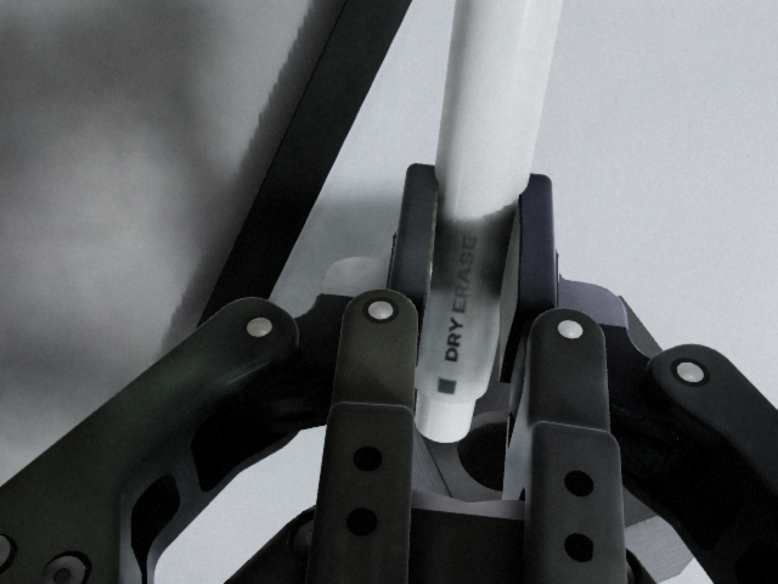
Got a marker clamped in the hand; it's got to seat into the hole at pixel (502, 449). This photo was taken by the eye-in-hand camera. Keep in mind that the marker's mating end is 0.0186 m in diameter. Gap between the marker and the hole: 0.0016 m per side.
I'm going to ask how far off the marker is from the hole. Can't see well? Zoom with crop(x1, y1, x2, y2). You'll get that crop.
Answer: crop(210, 124, 670, 584)
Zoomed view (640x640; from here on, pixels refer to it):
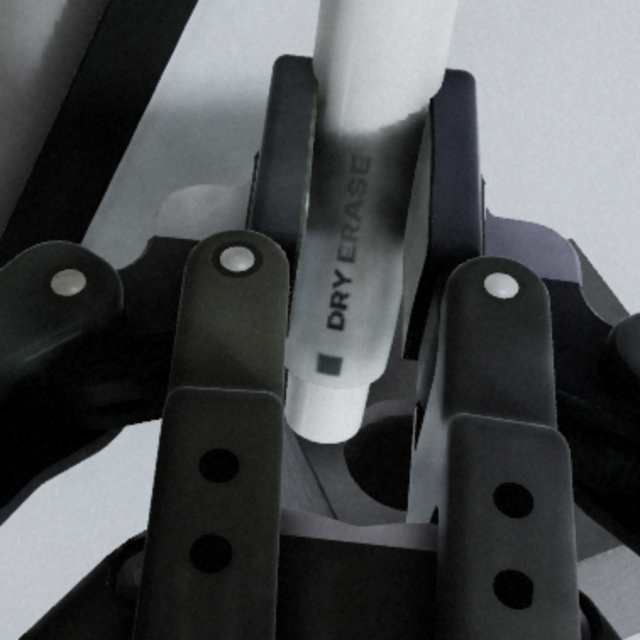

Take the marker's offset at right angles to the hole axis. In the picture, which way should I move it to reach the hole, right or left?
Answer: right

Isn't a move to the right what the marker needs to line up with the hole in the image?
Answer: Yes

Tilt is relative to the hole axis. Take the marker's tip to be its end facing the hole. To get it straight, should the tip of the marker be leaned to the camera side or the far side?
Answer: Lean it 17° to the far side.

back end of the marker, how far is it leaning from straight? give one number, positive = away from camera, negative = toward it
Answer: +17°

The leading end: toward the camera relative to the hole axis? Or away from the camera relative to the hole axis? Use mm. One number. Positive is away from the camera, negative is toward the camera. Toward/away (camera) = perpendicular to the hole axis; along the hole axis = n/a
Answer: +0.3
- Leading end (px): (322, 420)
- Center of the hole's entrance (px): (407, 453)
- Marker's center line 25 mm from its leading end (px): (341, 300)
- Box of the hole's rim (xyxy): [343, 399, 470, 512]
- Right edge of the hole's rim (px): (470, 471)
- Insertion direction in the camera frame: [-0.06, 0.66, 0.75]
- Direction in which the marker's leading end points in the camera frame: [-0.09, 0.85, 0.51]
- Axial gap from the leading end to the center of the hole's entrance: 2.2 mm
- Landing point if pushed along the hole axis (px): (321, 427)
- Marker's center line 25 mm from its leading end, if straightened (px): (340, 334)
